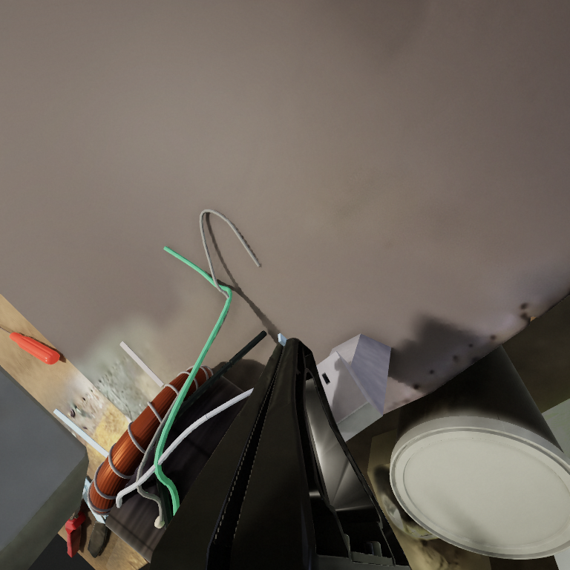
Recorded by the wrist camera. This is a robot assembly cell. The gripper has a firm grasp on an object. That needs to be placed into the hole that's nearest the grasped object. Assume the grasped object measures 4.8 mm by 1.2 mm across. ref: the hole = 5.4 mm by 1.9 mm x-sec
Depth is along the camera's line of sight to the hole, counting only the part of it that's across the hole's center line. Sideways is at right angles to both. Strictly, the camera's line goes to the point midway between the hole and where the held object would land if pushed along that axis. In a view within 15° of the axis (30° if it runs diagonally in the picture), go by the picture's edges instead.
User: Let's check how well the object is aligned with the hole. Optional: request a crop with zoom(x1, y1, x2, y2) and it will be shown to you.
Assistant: zoom(280, 320, 380, 420)
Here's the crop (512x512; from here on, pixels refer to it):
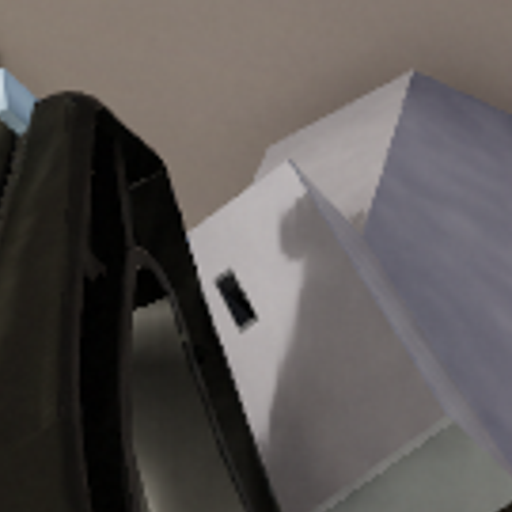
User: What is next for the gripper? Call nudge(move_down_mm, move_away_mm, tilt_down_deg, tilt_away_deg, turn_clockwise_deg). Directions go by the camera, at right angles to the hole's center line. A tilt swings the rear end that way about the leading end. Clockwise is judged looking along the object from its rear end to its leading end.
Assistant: nudge(-0.4, 0.3, 0, 0, -12)
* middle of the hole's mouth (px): (235, 299)
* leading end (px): (189, 262)
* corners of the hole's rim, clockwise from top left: (216, 283), (231, 272), (255, 316), (239, 327)
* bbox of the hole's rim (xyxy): [216, 272, 255, 327]
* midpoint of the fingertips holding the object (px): (72, 141)
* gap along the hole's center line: 9 mm
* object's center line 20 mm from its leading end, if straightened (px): (72, 157)
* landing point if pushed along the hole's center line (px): (235, 304)
